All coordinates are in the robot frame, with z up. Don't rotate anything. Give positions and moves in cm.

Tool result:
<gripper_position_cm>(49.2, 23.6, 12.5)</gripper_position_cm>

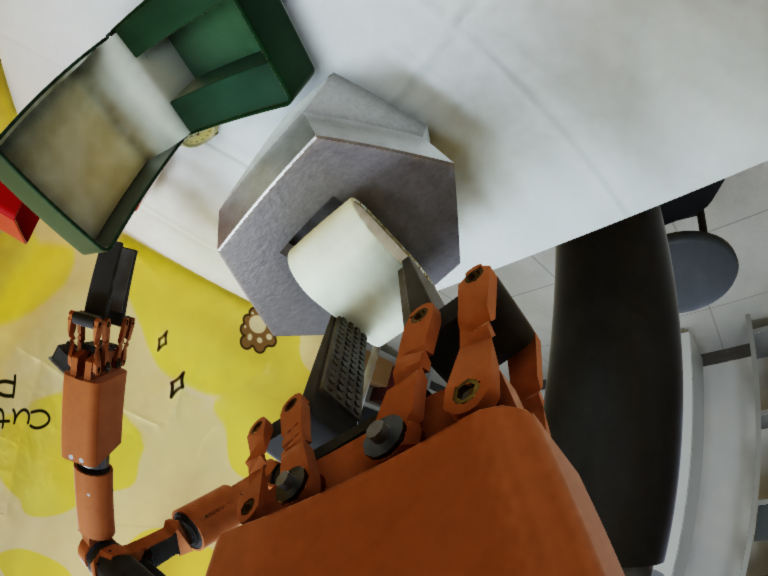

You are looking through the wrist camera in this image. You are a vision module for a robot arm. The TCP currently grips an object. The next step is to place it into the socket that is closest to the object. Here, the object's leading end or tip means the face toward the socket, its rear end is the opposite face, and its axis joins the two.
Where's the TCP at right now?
(49.2, 23.6, 12.5)

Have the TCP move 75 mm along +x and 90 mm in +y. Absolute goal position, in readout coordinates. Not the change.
(56.7, 32.6, 12.5)
